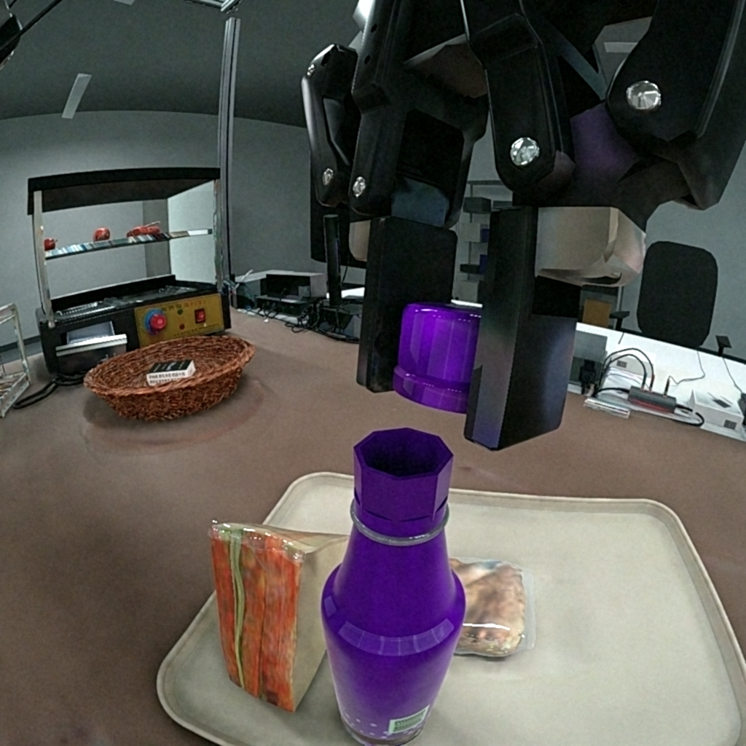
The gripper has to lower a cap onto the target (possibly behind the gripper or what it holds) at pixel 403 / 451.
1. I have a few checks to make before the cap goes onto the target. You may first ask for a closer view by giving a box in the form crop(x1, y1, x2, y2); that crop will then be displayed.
crop(240, 260, 610, 630)
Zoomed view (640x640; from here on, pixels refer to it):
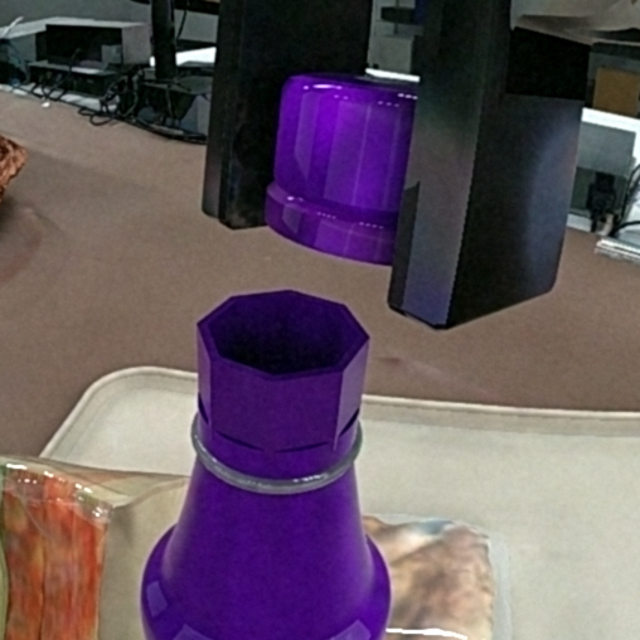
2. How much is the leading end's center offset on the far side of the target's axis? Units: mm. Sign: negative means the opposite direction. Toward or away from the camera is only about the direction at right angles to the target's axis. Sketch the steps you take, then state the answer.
Leading end at [383, 229], target at [283, 330]
Gap along the axis ≈ 17.7 mm
Pushed straight on, it lands at [369, 351]
Its miss has a component of 13.8 px toward the camera
Scale that way ≈ 3.99 px/mm
Offset = 13.8 / 3.99 = 3.5 mm
Answer: -3.5
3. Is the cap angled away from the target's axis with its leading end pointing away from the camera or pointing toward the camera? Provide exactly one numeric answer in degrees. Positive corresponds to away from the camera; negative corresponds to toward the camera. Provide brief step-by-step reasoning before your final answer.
If it were straight, the cap would be seen about 67° from end-on
It's seen about 76° from end-on
Its back end leans 76 - 67 = 9° away from the camera, so its leading end points toward the camera
Answer: -9
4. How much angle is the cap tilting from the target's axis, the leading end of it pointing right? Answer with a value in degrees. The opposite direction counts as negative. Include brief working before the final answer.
Leading end at [383, 229]
10 mm back along its center line: [395, 147]
If it were straight, that would be at [391, 150]
The difference has a component of 5.1 px right
At about 8.44 px/mm, that's 5.1 / 8.44 = 0.6 mm
Its back end leans asin(0.6 / 10) = 3° that way, so its leading end points left
Answer: -3
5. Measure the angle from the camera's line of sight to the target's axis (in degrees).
58°
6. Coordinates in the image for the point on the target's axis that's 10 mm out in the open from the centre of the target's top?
[286, 266]
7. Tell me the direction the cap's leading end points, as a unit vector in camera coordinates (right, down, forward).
[-0.09, 0.97, 0.22]
